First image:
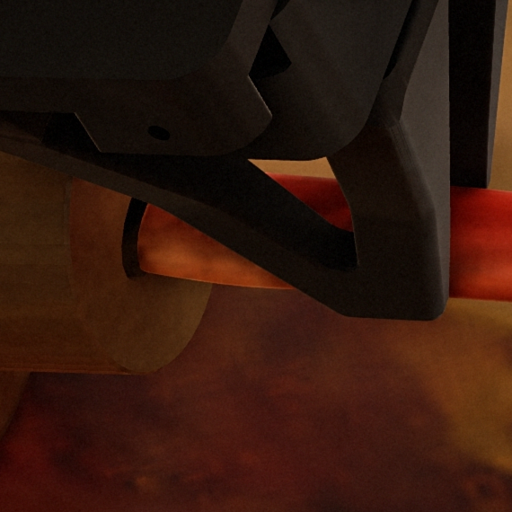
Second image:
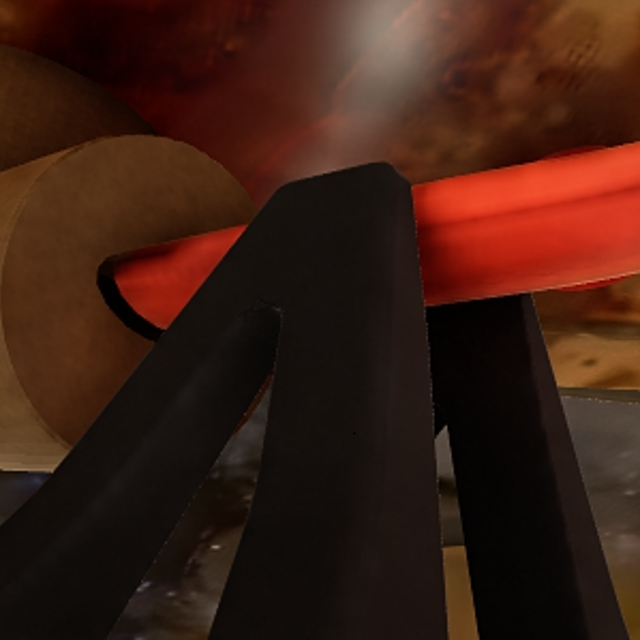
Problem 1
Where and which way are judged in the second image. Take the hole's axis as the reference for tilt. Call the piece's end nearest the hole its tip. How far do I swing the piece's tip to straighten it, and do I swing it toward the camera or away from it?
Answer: 3°, away from the camera
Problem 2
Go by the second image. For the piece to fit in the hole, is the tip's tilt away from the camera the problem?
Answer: No
